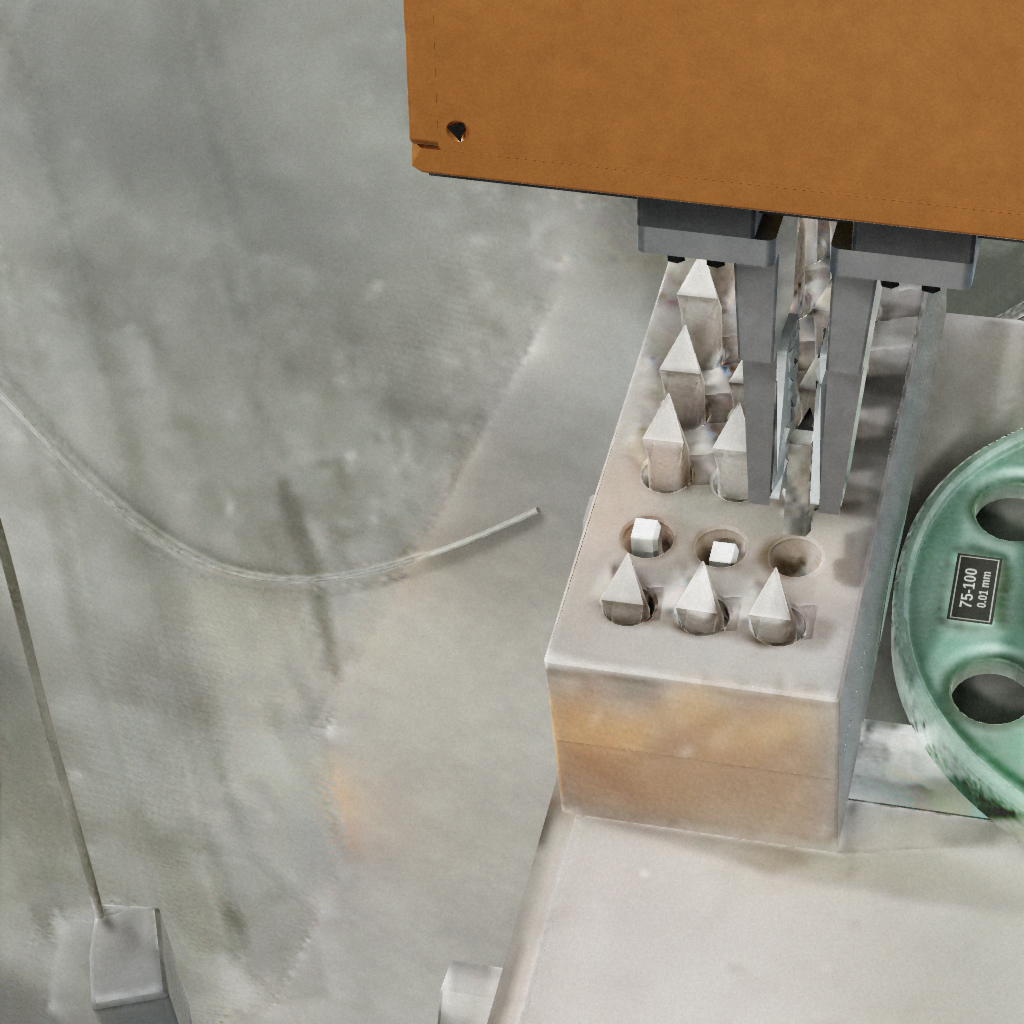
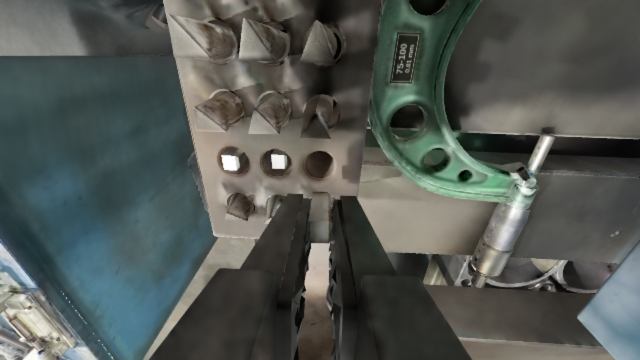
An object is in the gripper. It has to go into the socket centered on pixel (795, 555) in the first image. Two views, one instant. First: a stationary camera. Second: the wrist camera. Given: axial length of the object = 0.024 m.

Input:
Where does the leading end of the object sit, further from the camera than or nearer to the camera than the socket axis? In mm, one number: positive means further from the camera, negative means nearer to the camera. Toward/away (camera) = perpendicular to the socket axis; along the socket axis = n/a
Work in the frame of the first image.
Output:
-6.0
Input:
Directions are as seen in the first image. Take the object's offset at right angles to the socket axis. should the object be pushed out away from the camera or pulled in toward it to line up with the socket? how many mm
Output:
pushed out away from the camera, 6.0 mm
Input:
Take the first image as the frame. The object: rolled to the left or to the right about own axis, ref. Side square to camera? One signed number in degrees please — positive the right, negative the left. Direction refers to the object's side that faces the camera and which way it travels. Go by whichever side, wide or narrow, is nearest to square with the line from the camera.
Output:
-5
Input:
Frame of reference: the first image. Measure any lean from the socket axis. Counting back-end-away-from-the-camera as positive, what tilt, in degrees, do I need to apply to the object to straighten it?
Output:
-12 degrees
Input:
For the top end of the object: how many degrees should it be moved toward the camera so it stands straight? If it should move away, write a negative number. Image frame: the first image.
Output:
+12°
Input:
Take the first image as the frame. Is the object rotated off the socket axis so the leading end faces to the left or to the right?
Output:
left
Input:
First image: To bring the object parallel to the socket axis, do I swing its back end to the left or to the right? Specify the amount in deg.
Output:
3° left
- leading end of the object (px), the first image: x=798, y=527
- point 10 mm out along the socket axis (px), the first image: x=795, y=525
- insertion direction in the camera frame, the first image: [0.08, 0.68, 0.73]
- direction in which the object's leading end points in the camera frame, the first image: [0.01, 0.82, 0.57]
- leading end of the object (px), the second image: x=321, y=200
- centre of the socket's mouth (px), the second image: x=319, y=165
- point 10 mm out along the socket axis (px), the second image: x=318, y=177
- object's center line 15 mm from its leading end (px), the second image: x=320, y=218
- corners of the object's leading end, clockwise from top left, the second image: x=312, y=191, x=330, y=191, x=330, y=208, x=312, y=208
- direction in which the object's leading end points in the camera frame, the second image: [0.02, -0.26, 0.97]
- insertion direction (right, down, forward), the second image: [0.05, -0.46, 0.89]
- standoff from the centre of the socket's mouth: 15.8 mm
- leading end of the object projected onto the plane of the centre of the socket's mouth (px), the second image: x=323, y=179
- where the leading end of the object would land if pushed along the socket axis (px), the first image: x=798, y=575
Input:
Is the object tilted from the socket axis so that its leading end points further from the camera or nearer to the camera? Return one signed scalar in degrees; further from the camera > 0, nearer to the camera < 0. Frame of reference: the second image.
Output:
13
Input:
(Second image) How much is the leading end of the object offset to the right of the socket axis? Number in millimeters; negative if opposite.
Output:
1.9
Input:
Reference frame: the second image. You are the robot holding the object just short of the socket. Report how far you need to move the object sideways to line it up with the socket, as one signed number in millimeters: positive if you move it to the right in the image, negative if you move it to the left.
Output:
-1.9 mm
